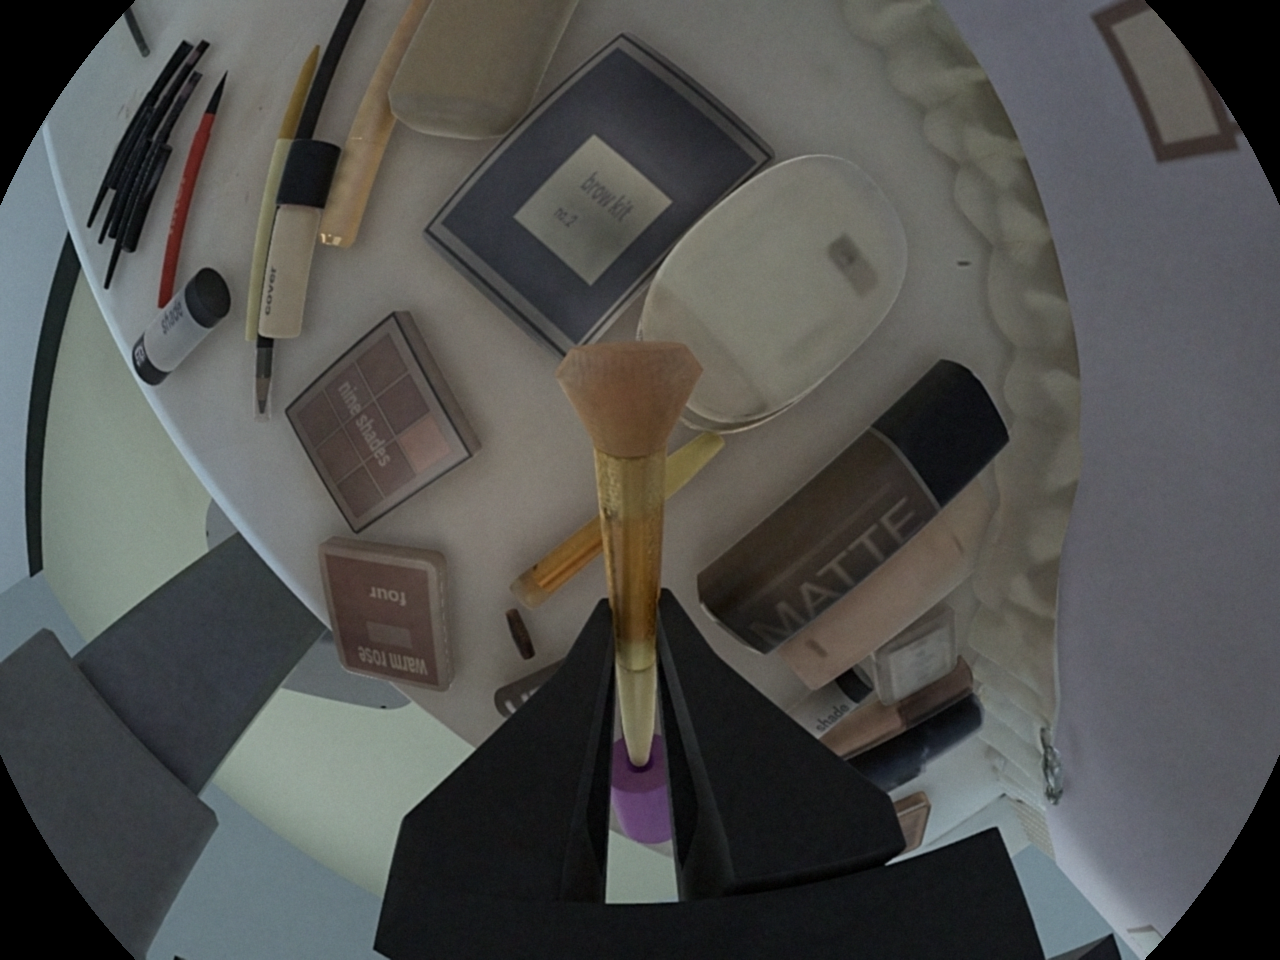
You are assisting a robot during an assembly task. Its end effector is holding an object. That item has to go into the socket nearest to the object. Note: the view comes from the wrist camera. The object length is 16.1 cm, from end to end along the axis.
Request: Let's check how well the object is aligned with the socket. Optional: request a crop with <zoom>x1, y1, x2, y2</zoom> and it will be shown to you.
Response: <zoom>580, 670, 710, 800</zoom>
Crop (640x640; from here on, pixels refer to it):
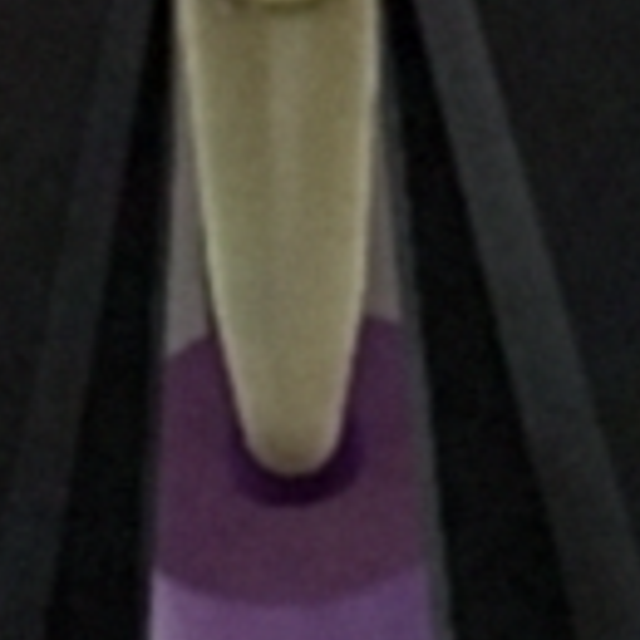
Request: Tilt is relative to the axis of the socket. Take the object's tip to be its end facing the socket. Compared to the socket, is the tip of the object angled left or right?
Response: Left.
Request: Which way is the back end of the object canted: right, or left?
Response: It's canted right.
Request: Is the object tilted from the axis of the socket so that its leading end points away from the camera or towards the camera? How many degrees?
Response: 19° away
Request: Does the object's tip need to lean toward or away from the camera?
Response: It needs to lean toward the camera.
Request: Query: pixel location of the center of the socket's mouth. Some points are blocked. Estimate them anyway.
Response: (295, 449)
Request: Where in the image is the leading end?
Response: (292, 437)
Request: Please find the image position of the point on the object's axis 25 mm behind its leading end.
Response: (283, 321)
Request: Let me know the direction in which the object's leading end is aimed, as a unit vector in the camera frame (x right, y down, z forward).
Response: [0.03, 0.80, 0.59]
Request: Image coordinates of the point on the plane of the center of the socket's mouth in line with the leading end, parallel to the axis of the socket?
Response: (295, 451)
